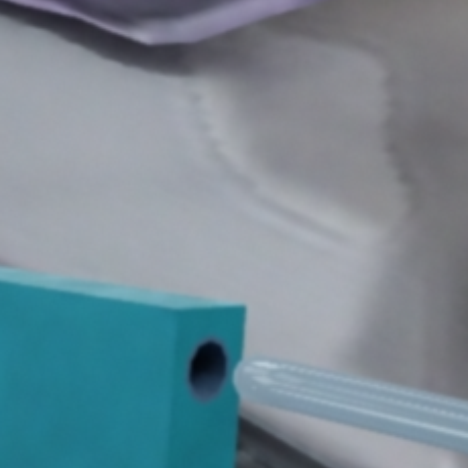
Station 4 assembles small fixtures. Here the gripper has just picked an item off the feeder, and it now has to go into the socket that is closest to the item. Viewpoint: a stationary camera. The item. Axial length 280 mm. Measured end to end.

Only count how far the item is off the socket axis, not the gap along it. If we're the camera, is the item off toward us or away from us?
away from us

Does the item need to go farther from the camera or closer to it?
Closer to the camera, by 6.1 mm.

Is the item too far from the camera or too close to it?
Too far from the camera, by 6.1 mm.

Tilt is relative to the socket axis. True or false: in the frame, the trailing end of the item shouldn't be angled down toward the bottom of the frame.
True

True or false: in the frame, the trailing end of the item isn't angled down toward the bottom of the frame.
False

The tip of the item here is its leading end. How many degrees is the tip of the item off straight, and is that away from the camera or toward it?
2°, away from the camera

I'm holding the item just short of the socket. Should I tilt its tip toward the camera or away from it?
Toward the camera.

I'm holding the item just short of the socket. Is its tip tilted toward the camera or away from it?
Away from the camera.
